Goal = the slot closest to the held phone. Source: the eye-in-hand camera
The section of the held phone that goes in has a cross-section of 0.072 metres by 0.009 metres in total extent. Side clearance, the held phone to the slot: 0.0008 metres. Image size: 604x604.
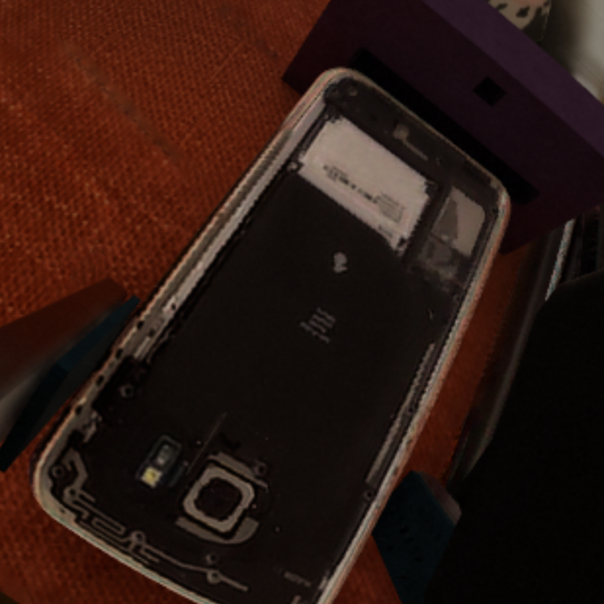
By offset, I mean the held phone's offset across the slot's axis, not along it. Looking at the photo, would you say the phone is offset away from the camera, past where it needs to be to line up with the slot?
Yes
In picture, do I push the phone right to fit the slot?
Yes
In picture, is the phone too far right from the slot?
No
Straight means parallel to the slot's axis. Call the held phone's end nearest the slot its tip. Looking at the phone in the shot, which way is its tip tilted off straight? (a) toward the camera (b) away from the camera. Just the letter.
a
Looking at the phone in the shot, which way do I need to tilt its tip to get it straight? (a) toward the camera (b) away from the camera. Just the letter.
b
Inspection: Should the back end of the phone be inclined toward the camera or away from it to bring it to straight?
The back end should be inclined 3° toward the camera.
